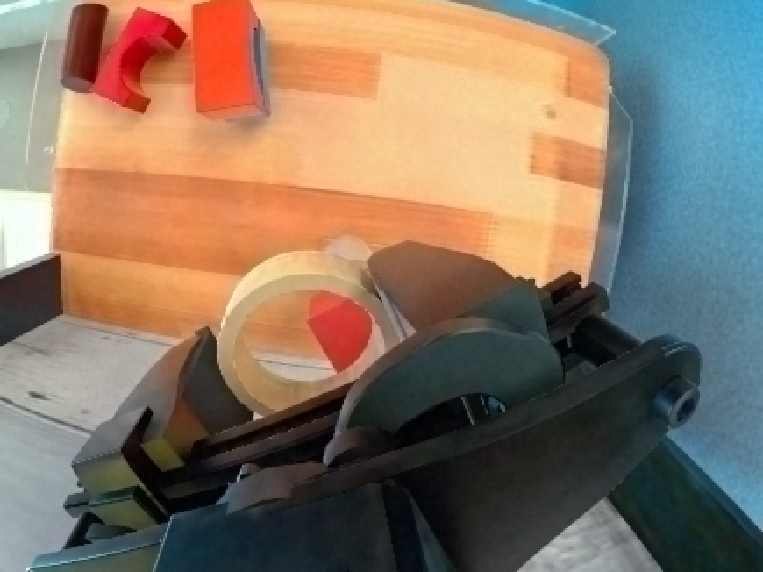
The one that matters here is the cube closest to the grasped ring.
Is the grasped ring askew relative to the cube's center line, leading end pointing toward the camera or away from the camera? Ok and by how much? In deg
toward, 10 degrees

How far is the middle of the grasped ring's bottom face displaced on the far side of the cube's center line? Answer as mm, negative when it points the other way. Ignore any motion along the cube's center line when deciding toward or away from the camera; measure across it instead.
-16

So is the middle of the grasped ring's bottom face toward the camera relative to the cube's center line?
yes

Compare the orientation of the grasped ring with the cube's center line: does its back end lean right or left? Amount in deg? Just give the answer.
right, 4 degrees
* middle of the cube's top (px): x=364, y=338
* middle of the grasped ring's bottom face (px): x=307, y=327
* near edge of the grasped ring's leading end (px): x=301, y=250
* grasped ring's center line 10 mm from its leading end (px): x=308, y=347
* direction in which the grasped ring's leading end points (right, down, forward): [-0.07, -0.32, 0.95]
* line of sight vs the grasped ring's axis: 29 degrees
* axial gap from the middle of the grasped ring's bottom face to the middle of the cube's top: 32 mm
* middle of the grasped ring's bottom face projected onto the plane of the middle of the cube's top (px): x=312, y=295
